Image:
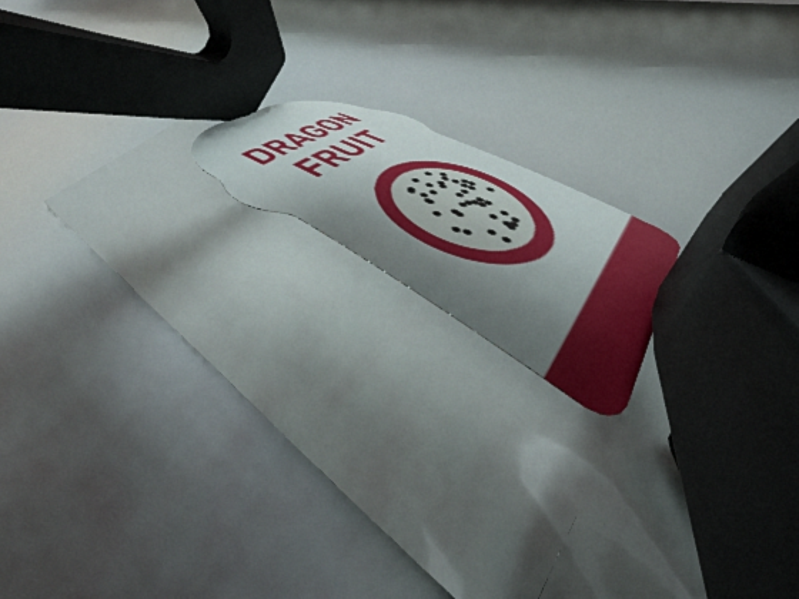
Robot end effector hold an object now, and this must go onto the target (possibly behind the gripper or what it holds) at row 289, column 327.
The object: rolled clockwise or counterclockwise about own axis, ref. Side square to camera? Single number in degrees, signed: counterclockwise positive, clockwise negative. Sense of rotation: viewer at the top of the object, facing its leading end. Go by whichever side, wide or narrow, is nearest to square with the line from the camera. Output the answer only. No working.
-23
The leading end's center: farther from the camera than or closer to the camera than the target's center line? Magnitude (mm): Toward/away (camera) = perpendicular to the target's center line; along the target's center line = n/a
4.5 mm farther
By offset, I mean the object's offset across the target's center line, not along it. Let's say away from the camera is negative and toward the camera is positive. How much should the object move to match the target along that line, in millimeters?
+4.5 mm
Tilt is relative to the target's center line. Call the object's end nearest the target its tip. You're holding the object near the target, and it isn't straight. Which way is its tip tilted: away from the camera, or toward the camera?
toward
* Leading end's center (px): (396, 188)
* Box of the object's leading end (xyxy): [163, 93, 682, 432]
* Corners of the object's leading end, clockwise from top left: (163, 145), (310, 93), (682, 240), (617, 432)
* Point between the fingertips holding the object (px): (425, 151)
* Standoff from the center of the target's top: 20.2 mm
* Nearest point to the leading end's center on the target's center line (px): (323, 205)
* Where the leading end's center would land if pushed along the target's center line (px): (388, 273)
